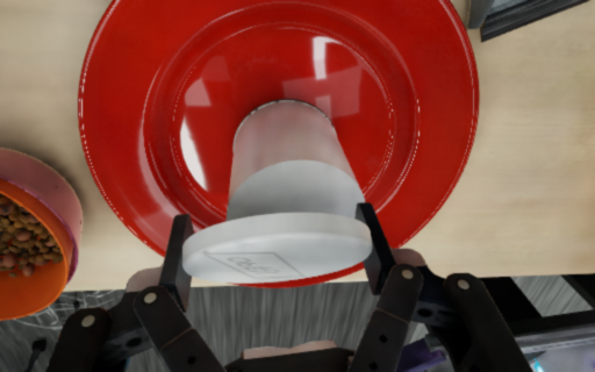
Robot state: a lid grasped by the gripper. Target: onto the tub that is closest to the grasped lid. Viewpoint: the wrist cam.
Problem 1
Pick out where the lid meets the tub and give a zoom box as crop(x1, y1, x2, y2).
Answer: crop(100, 62, 410, 372)
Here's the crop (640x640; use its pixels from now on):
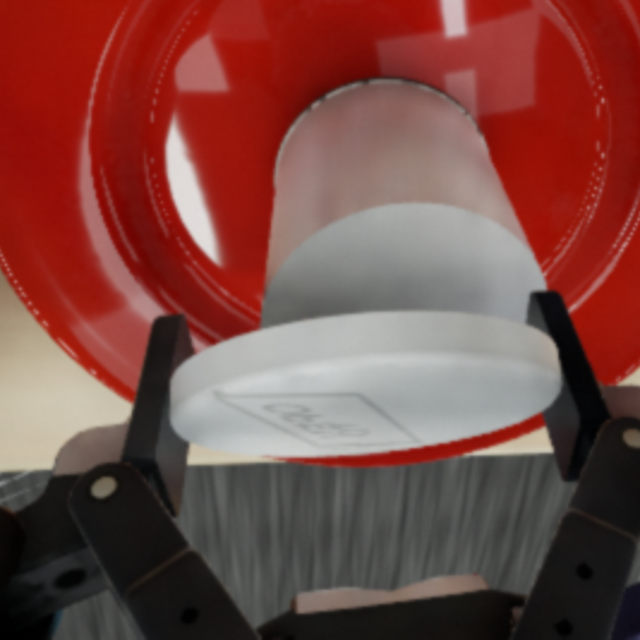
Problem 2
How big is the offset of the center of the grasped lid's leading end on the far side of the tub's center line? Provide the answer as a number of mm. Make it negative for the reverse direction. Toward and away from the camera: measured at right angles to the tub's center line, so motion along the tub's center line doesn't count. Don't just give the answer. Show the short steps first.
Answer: Leading end at x=368, y=377, tub at x=407, y=329
Gap along the axis ≈ 29.1 mm
Pushed straight on, it lands at x=360, y=296
Its miss has a component of 38.2 px closer to the camera
Scale that way ≈ 3.18 px/mm
Offset = 38.2 / 3.18 = 12.0 mm
=> -12.0
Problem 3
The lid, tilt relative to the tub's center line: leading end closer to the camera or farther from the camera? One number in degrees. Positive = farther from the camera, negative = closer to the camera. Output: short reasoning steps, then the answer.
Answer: If it were straight, the lid would be seen about 42° from end-on
It's seen about 74° from end-on
Its back end leans 74 - 42 = 32° farther from the camera, so its leading end points closer to the camera
=> -32
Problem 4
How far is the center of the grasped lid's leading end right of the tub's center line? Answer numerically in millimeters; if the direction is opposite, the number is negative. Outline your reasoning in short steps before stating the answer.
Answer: Leading end at x=368, y=377, tub at x=407, y=329
Gap along the axis ≈ 29.1 mm
Pushed straight on, it lands at x=360, y=296
Its miss has a component of 41.8 px left
Scale that way ≈ 4.01 px/mm
Offset = 41.8 / 4.01 = 10.4 mm
=> -10.4
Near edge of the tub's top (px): x=393, y=202
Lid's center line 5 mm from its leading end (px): x=370, y=401
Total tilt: 32 deg
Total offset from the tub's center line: 15.9 mm
